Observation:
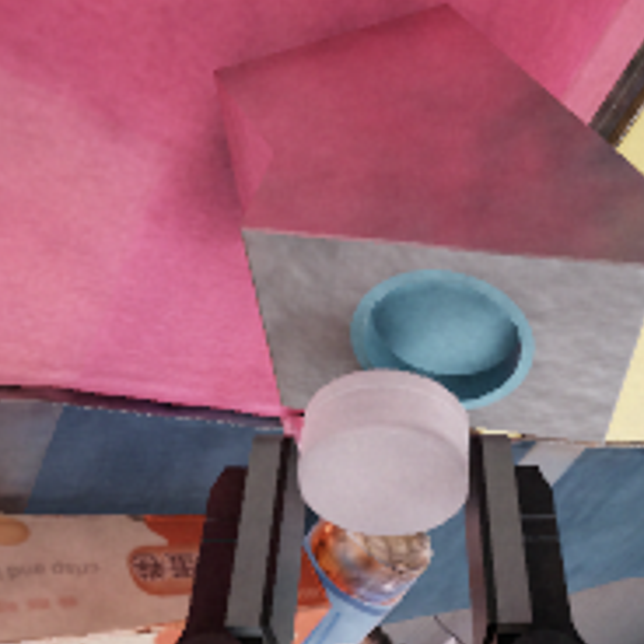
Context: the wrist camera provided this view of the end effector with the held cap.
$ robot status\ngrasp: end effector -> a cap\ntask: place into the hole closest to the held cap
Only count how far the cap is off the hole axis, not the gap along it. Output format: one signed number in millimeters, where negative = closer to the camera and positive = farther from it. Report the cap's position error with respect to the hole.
2.7

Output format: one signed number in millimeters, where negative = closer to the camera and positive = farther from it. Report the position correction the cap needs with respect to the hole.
-2.7

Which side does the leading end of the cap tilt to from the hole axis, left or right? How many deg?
left, 7°

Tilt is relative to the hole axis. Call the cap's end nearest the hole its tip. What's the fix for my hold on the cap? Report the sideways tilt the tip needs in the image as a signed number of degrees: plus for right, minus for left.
7°

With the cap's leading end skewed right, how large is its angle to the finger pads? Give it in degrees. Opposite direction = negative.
+2

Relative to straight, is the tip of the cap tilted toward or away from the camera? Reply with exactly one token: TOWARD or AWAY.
AWAY

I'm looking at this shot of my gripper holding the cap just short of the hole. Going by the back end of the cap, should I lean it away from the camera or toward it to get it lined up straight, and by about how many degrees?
Away from the camera, 4°

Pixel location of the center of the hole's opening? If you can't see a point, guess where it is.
[441, 347]

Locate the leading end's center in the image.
[386, 430]

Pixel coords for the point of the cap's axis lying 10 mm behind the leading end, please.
[384, 469]

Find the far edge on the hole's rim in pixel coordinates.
[428, 400]

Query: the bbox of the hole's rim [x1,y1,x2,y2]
[363, 281, 521, 402]

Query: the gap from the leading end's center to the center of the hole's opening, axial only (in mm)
23.3 mm

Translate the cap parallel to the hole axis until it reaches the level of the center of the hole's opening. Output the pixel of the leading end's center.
[405, 348]
